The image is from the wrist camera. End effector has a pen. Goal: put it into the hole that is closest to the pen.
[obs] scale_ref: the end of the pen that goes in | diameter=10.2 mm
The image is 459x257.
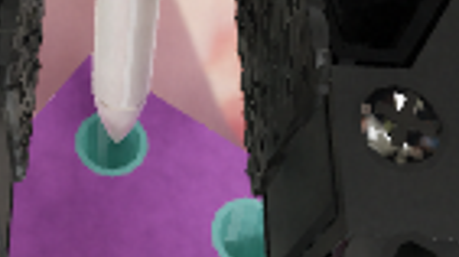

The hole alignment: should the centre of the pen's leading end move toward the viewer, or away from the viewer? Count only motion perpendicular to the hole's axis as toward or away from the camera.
away

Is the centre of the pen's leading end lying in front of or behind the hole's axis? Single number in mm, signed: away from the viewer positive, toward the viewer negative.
-4.1

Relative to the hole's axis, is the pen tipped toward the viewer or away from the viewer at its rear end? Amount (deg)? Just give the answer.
1 deg away

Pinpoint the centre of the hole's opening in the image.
(111, 142)

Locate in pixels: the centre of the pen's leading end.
(116, 139)

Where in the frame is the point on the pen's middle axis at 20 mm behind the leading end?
(121, 77)

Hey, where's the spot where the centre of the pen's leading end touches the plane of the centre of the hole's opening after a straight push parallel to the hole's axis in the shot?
(115, 161)

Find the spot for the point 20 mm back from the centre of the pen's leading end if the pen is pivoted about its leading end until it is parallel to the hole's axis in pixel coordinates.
(120, 78)
